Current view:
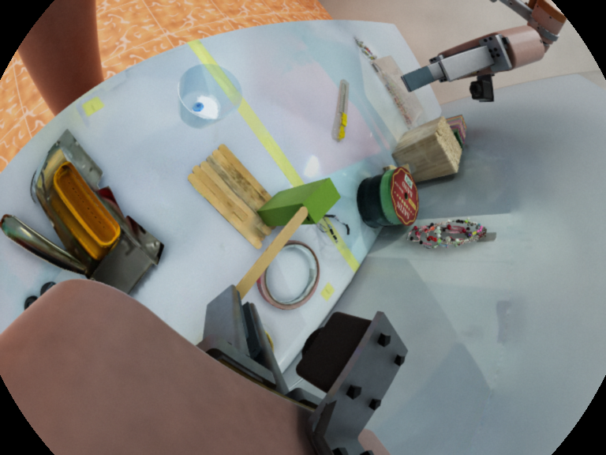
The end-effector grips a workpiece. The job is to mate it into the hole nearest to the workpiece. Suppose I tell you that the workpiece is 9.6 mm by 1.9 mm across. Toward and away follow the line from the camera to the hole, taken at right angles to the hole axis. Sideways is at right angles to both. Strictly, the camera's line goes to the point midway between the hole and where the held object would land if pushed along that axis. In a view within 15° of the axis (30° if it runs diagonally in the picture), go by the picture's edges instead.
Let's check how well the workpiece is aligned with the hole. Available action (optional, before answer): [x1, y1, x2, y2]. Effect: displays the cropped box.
[240, 170, 340, 270]
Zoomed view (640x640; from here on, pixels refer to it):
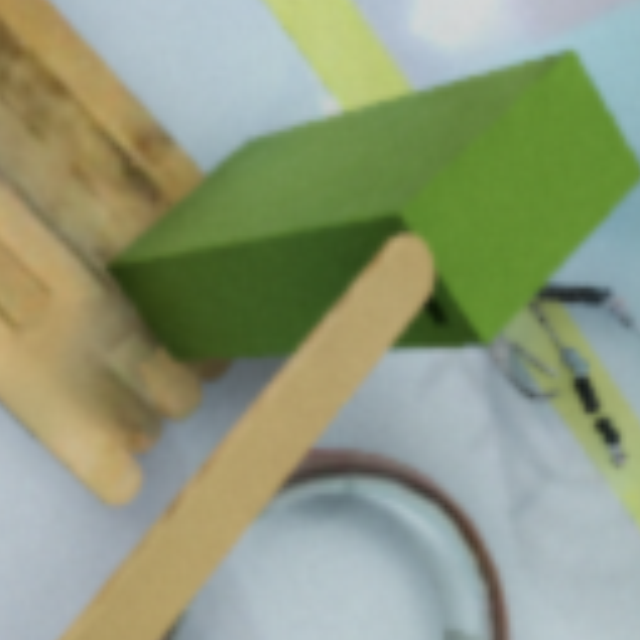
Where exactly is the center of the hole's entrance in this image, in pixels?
(423,293)
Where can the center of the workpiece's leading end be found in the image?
(424,250)
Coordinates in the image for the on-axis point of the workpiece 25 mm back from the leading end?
(316,383)
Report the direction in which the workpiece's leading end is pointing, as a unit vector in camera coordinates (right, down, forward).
[0.51, -0.67, 0.54]
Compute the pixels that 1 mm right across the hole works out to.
7.6
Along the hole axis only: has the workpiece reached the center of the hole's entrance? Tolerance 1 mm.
yes
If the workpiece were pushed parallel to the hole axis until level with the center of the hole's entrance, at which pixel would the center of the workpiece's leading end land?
(427,247)
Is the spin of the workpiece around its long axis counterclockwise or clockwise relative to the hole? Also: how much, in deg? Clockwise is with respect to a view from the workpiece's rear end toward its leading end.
Unclear from this view: probably between 41° clockwise and 9° clockwise. I'd look again from closer, or from another side.
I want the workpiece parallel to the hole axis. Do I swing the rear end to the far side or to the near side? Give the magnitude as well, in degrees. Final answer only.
5° to the far side
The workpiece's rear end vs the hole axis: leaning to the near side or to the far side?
near side
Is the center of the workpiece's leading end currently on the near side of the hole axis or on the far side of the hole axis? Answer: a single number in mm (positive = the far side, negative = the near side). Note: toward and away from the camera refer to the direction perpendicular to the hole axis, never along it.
-8.8
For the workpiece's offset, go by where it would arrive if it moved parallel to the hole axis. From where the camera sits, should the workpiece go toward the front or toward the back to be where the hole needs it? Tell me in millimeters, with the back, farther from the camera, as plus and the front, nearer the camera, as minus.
+8.8 mm
